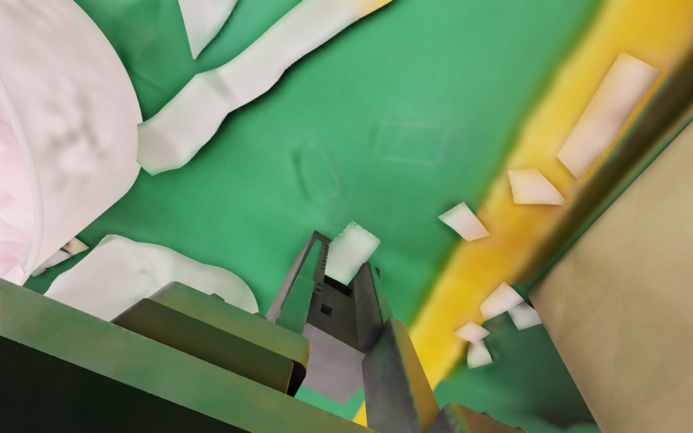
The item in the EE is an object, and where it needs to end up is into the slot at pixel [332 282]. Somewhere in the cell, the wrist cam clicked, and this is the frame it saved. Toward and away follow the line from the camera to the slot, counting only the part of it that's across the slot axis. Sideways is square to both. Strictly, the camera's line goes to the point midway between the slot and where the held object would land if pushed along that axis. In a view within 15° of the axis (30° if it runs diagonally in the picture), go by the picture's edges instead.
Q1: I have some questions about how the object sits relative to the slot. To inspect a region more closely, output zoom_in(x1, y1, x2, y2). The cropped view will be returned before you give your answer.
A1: zoom_in(230, 210, 380, 360)
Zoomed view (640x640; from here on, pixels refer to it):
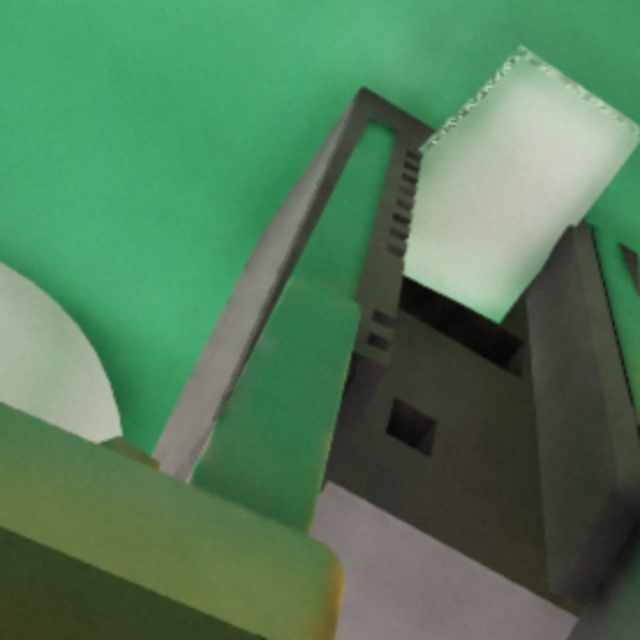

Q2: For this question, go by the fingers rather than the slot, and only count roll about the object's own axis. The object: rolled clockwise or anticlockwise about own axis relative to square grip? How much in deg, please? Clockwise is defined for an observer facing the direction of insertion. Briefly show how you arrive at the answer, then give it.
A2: Across its leading end, its midline runs from [346, 236] to [497, 316]
Square in the fingers, that would run from [348, 229] to [497, 323]
So it's rolled about 7° anticlockwise
So: Anticlockwise, 7°

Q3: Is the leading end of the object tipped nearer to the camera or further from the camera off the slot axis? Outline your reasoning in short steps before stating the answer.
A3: Leading end at [423, 277]
30 mm back along its center line: [564, 118]
If it were straight, that would be at [555, 104]
The difference has a component of 4.8 px nearer to the camera
At about 3.36 px/mm, that's 4.8 / 3.36 = 1.4 mm
Its tail end leans asin(1.4 / 30) = 3° that way, so its leading end points further from the camera
So: Further

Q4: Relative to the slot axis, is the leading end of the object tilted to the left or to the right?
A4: Left

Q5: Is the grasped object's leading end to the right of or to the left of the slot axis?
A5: Left

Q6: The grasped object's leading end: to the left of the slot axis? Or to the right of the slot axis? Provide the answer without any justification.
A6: Left

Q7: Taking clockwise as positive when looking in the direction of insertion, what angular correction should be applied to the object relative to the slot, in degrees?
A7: 7°

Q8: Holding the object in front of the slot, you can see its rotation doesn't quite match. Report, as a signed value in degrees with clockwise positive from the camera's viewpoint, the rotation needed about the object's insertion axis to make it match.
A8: +7 degrees

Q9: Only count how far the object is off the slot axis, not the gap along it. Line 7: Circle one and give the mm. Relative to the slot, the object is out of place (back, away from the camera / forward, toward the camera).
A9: Forward, toward the camera, 10.4 mm

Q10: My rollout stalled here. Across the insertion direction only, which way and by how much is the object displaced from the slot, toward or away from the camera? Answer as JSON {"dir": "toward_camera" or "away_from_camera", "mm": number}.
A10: {"dir": "toward_camera", "mm": 10.4}
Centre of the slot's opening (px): [437, 309]
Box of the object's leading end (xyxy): [345, 228, 497, 325]
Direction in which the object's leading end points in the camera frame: [-0.57, 0.71, 0.42]
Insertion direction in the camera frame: [-0.54, 0.76, 0.37]
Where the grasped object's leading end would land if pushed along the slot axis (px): [386, 326]
